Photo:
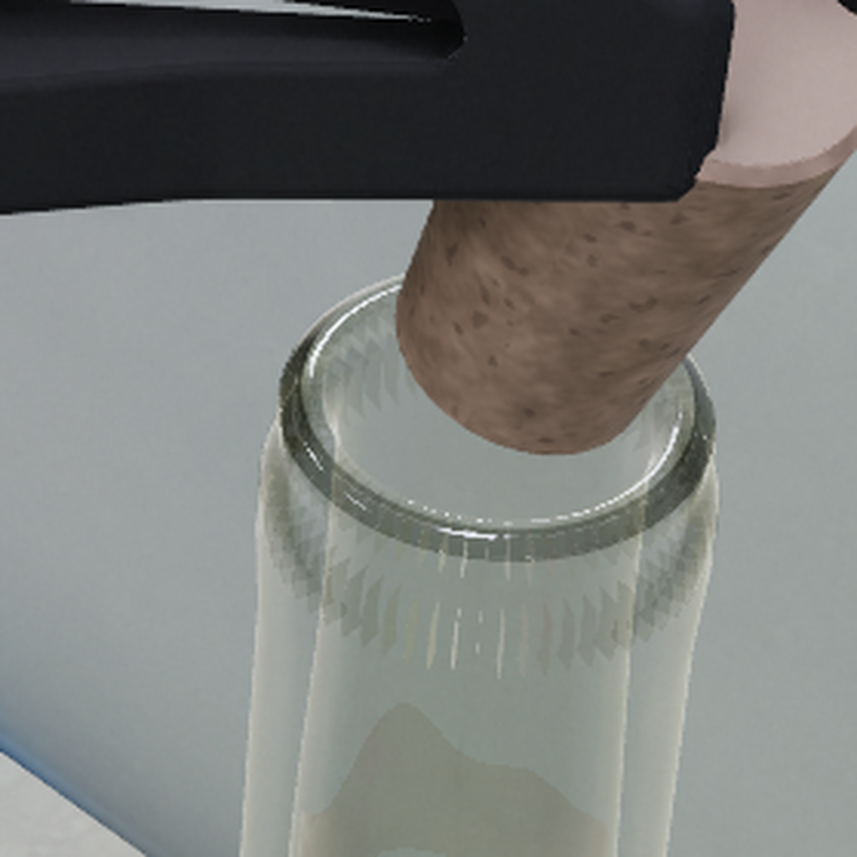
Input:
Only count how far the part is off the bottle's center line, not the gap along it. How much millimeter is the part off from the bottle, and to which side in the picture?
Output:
0.8 mm to the right

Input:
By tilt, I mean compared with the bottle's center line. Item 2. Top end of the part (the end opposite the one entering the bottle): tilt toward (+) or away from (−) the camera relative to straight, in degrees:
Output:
9.3°

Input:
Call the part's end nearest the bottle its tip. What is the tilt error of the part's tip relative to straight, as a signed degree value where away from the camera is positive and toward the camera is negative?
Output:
+9.3°

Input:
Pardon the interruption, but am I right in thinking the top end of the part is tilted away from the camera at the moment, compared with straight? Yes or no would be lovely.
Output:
No

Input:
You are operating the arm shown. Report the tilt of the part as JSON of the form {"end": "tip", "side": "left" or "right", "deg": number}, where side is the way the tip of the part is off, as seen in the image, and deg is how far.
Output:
{"end": "tip", "side": "left", "deg": 16.6}

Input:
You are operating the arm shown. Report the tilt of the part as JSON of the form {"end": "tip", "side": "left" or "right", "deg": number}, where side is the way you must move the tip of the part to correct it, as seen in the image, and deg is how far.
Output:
{"end": "tip", "side": "right", "deg": 16.6}

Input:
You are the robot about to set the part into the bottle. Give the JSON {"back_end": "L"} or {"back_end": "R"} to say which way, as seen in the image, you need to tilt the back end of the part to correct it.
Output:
{"back_end": "L"}

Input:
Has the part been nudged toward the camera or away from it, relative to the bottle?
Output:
Toward it

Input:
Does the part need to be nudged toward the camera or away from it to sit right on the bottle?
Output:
Away from it
